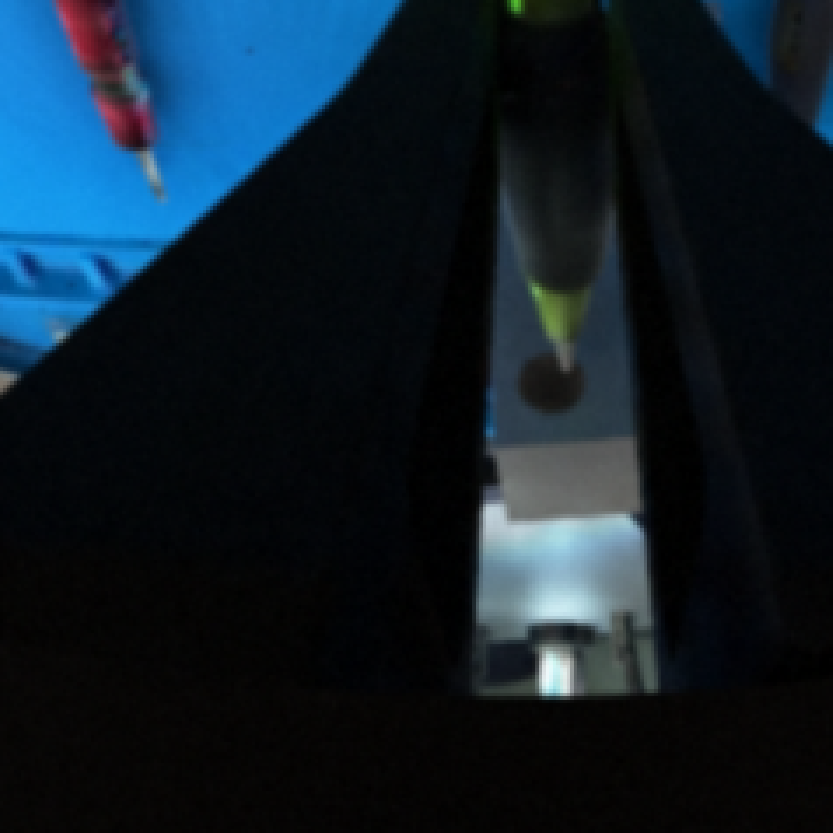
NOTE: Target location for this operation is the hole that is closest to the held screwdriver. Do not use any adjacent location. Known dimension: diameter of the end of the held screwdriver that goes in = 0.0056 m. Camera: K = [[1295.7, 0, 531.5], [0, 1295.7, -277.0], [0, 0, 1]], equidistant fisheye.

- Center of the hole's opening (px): [551, 382]
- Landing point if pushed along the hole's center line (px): [567, 378]
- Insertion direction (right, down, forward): [0.05, 0.81, 0.58]
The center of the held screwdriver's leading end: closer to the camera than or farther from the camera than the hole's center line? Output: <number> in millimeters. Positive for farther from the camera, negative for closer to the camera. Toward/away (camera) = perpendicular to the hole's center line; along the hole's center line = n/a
0.4
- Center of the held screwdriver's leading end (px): [567, 368]
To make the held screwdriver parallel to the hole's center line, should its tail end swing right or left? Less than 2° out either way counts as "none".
none
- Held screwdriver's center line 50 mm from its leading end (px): [555, 139]
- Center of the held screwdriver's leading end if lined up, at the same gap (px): [550, 372]
